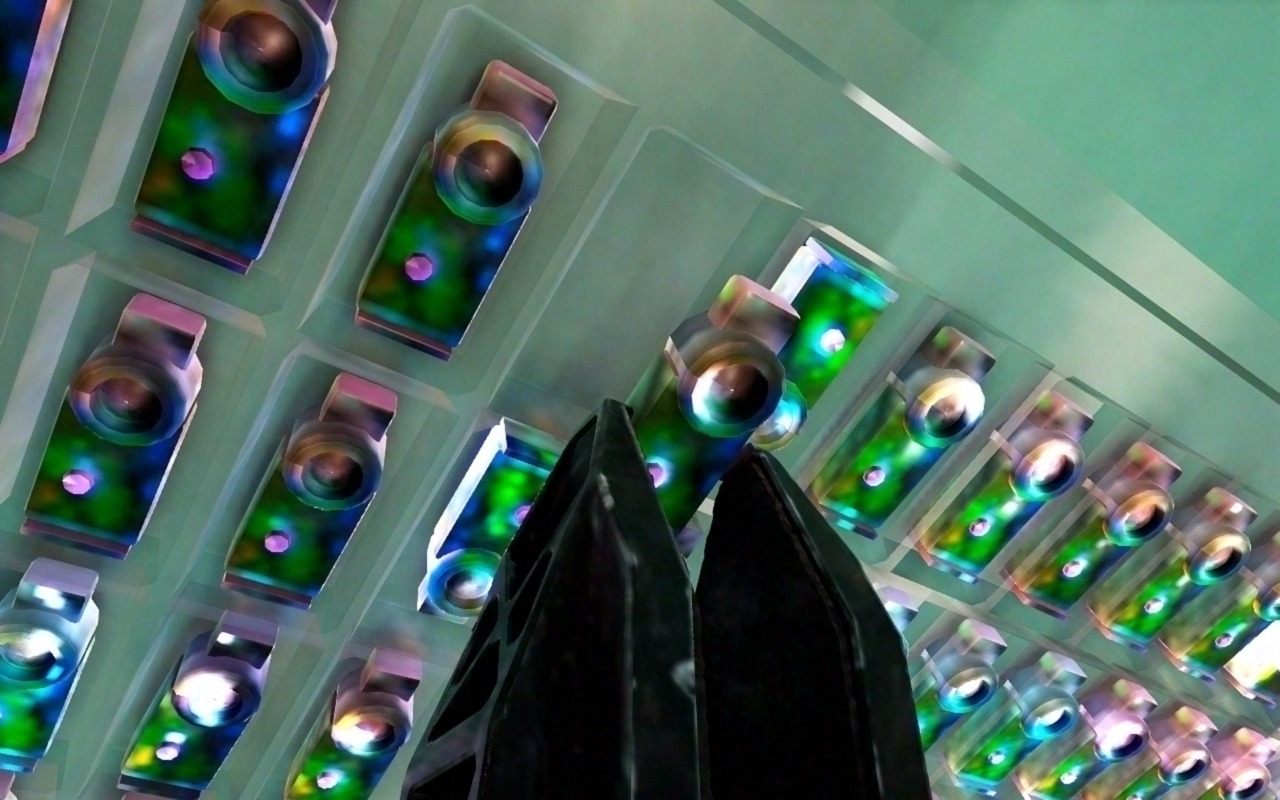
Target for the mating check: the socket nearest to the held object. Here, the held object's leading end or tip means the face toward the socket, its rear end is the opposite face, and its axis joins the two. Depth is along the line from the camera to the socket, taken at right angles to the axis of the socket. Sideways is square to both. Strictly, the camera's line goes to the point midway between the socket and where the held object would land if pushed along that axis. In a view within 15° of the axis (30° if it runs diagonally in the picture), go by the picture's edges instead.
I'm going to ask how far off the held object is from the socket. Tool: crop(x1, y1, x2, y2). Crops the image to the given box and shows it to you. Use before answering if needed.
crop(320, 0, 940, 620)
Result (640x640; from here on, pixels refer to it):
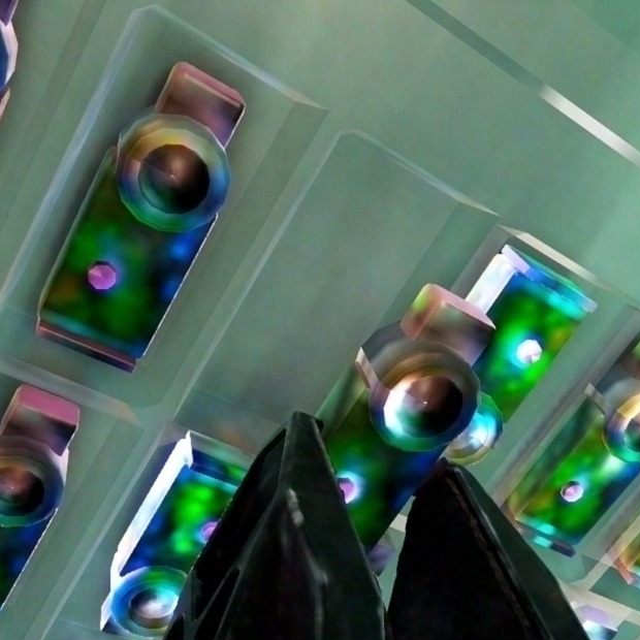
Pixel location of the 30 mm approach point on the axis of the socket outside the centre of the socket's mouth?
(397, 459)
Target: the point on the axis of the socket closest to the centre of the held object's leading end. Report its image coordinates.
(350, 359)
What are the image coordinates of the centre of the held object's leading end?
(373, 413)
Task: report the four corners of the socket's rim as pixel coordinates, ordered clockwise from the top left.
(348, 121), (501, 216), (319, 481), (171, 421)
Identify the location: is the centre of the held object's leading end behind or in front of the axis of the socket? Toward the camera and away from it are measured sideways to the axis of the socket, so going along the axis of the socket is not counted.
Behind
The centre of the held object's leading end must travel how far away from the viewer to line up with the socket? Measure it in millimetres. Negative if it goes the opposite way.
-7.7
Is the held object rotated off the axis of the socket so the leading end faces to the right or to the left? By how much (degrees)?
0 degrees
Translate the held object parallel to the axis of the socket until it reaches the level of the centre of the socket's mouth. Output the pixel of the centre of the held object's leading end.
(354, 372)
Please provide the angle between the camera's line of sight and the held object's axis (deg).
34
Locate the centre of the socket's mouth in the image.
(332, 321)
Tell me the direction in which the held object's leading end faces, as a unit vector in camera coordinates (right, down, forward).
[-0.20, -0.50, 0.84]
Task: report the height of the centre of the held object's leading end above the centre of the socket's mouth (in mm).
10.0
